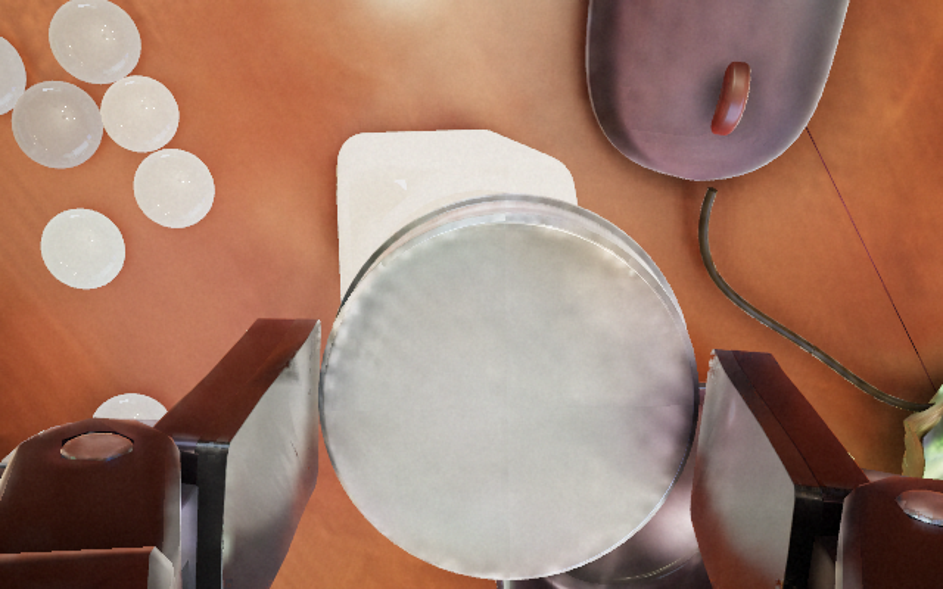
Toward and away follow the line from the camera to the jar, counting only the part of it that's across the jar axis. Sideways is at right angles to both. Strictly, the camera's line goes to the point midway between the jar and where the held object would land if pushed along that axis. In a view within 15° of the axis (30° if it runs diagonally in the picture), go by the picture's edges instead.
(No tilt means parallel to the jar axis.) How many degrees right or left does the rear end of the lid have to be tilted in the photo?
9° right.
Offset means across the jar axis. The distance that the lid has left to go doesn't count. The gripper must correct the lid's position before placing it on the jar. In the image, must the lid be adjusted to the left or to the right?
To the right
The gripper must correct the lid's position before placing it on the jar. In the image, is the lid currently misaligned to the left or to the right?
To the left
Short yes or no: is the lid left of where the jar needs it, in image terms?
Yes
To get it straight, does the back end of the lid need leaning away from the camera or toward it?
Away from the camera
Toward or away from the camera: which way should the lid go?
Away from the camera
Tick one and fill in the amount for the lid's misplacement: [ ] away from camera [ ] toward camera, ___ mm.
Toward camera, 3 mm
